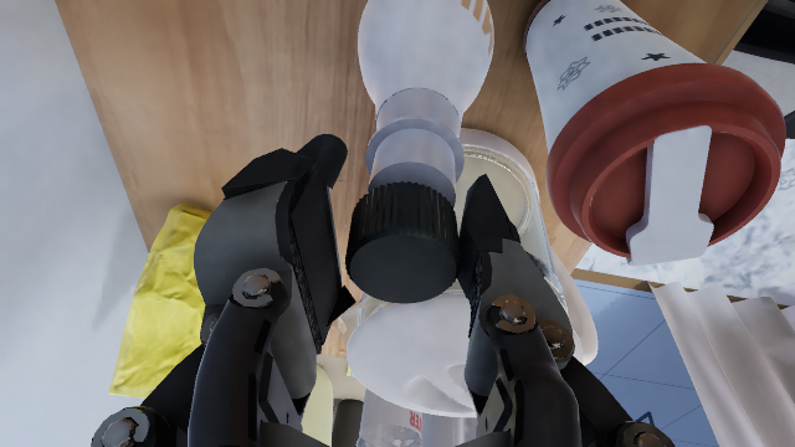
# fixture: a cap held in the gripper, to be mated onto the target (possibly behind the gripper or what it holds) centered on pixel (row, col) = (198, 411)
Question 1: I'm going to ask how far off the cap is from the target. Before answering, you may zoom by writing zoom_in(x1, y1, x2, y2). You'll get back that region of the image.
zoom_in(340, 130, 500, 290)
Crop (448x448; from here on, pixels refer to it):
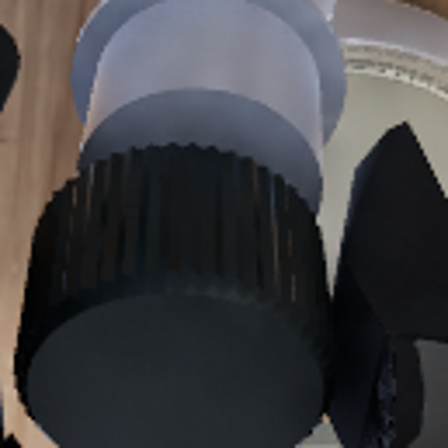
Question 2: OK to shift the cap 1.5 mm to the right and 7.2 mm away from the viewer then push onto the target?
No. That move goes the wrong way. Swing the cap's tail end 3° to the left, pivoting on its leading end. Shift the cap 1.5 mm to the right and 7.2 mm toward the viewer. Then guide it straight on.
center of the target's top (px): [198, 190]
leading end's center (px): [177, 257]
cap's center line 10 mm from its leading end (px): [176, 324]
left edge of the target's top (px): [74, 178]
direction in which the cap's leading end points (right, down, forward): [0.03, -0.69, 0.72]
